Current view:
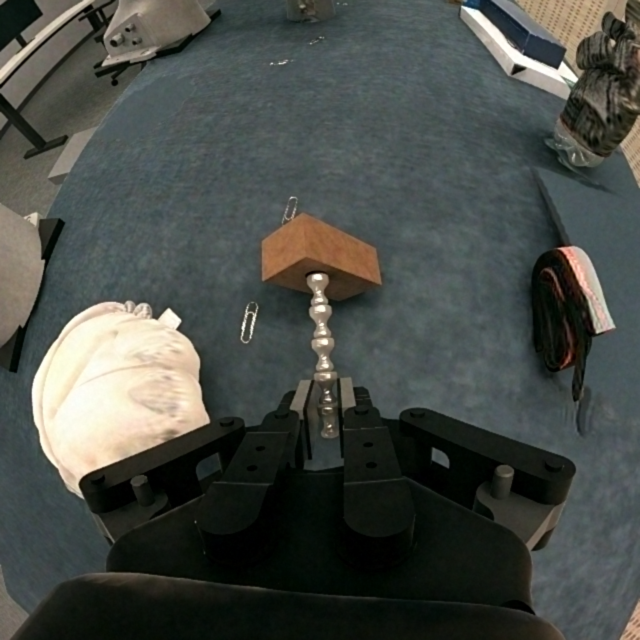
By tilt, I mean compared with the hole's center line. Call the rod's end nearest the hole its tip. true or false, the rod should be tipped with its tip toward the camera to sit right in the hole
false
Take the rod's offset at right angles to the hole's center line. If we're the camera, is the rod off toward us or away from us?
toward us
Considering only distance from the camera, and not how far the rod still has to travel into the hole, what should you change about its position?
Move it farther from the camera
